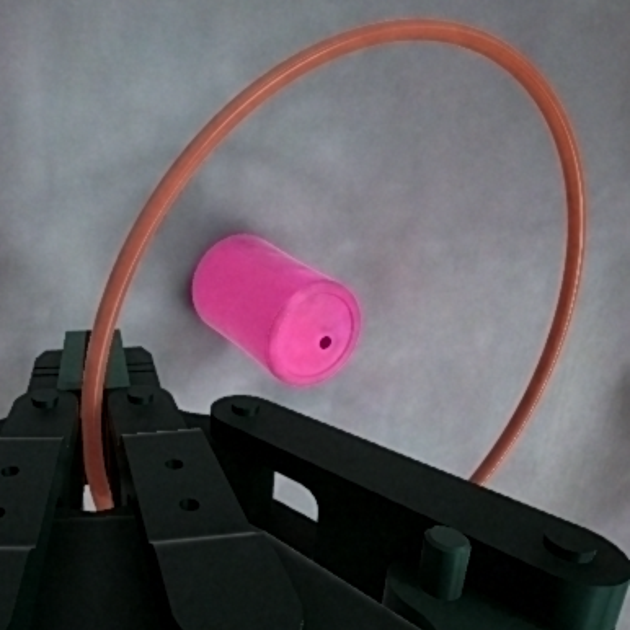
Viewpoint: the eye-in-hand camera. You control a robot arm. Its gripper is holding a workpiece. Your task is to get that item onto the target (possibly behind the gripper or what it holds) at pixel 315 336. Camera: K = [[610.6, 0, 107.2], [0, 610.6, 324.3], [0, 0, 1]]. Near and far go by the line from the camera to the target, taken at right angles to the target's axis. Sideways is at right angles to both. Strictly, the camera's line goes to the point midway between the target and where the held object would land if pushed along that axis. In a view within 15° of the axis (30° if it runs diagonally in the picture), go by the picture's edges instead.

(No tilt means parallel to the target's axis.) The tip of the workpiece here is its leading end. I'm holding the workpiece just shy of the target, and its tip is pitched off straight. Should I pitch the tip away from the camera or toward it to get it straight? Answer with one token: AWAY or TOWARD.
AWAY
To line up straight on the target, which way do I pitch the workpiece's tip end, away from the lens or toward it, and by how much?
Away from the lens, 5°
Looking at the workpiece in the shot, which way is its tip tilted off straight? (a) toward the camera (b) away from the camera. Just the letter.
a
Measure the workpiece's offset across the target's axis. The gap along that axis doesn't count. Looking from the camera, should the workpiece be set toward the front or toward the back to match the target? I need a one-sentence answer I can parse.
It should be set toward the front.
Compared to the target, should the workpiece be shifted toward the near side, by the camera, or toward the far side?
Toward the near side, 8 mm.
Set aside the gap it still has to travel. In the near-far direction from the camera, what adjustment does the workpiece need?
Move it nearer the camera.
